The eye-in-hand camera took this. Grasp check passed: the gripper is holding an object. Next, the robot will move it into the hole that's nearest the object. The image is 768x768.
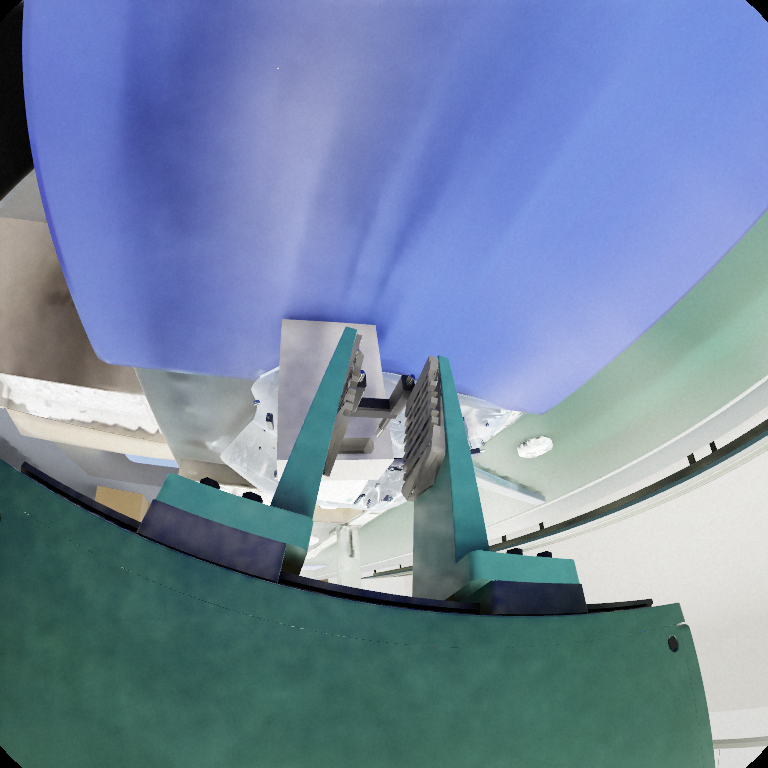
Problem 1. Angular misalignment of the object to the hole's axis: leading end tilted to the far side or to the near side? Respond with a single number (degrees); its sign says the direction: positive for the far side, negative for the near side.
-1
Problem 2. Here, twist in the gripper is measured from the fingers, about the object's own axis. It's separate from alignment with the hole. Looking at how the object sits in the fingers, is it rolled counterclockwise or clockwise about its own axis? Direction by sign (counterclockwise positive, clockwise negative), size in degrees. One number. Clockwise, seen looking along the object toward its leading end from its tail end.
14
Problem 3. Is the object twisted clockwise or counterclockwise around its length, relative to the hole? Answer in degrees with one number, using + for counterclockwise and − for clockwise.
-2
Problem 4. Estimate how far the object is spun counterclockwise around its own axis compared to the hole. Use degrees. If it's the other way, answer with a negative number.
-2
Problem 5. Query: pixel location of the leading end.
(358, 433)
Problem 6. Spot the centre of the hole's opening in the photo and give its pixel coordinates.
(347, 445)
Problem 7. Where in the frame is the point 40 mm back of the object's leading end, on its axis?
(380, 387)
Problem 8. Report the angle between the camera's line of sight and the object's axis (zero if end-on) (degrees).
28°
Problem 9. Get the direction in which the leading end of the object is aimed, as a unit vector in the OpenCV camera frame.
[-0.27, 0.54, 0.80]
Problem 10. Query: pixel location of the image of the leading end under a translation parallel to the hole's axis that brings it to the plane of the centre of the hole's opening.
(352, 447)
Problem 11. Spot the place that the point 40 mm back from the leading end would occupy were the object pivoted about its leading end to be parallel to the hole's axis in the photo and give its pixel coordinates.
(379, 389)
